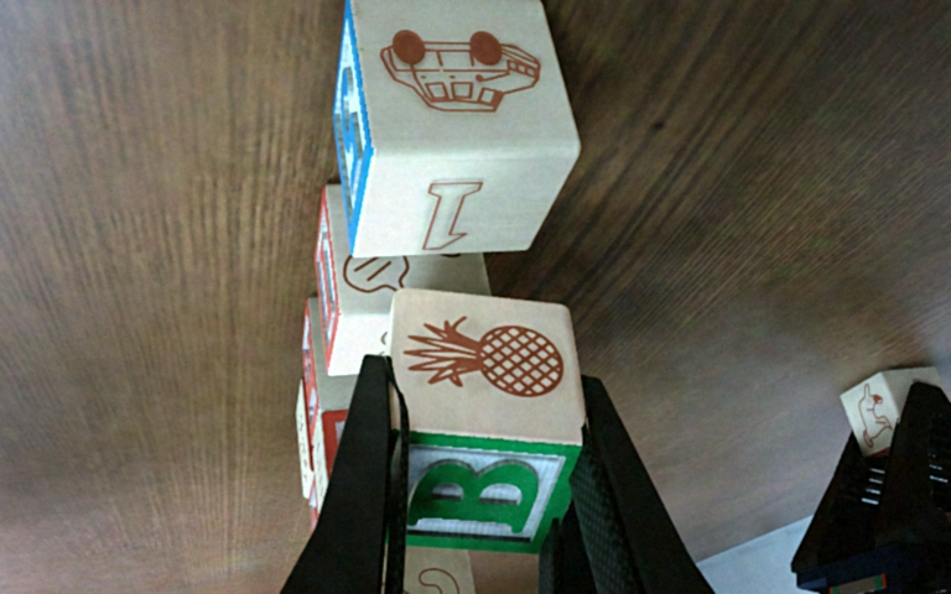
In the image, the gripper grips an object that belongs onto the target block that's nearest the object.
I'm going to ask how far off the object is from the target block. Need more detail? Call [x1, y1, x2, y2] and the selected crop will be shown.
[280, 74, 800, 594]
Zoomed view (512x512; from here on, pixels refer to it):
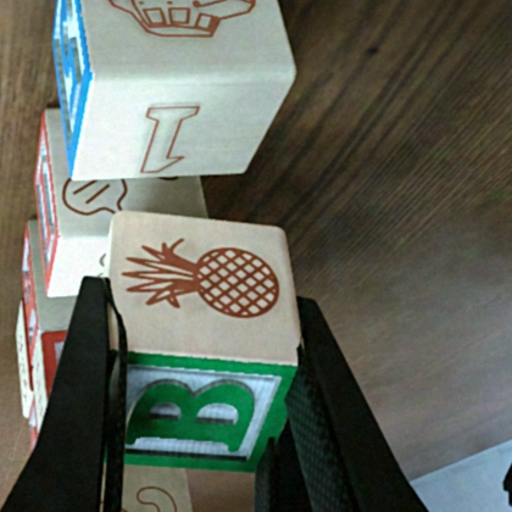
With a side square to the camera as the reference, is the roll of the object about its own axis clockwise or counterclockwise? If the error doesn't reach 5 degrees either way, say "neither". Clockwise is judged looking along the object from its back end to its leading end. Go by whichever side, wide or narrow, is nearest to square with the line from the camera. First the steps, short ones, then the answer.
Across its leading end, its midline runs from [103, 268] to [267, 284]
Square to the camera, that would run from [103, 280] to [269, 273]
So it's rolled about 11° clockwise
Answer: clockwise
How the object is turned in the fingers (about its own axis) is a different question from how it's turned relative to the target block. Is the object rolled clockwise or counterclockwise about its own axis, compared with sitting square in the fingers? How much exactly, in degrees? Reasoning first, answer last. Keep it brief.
Across its leading end, its midline runs from [103, 268] to [267, 284]
Square in the fingers, that would run from [104, 265] to [266, 288]
So it's rolled about 3° counterclockwise
Answer: counterclockwise, 3 degrees
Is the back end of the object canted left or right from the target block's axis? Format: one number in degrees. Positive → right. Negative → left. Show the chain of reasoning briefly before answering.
Leading end at [186, 277]
20 mm back along its center line: [190, 366]
If it were straight, that would be at [206, 385]
The difference has a component of 14.3 px left
At about 6.02 px/mm, that's 14.3 / 6.02 = 2.4 mm
Its back end leans asin(2.4 / 20) = 7° that way, so its leading end points right
Answer: -7
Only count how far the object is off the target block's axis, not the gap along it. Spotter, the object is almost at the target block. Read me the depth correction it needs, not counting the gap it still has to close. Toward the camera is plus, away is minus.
-18.3 mm
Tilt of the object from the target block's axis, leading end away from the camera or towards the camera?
away
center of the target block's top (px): [124, 266]
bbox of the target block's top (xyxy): [45, 230, 212, 299]
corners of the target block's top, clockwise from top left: [57, 239], [212, 230], [180, 288], [45, 299]
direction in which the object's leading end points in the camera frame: [-0.03, -0.68, 0.74]
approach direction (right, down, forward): [-0.17, -0.89, 0.42]
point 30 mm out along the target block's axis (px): [146, 411]
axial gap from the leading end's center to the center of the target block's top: 11.6 mm
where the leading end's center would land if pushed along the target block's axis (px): [176, 219]
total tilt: 23 degrees
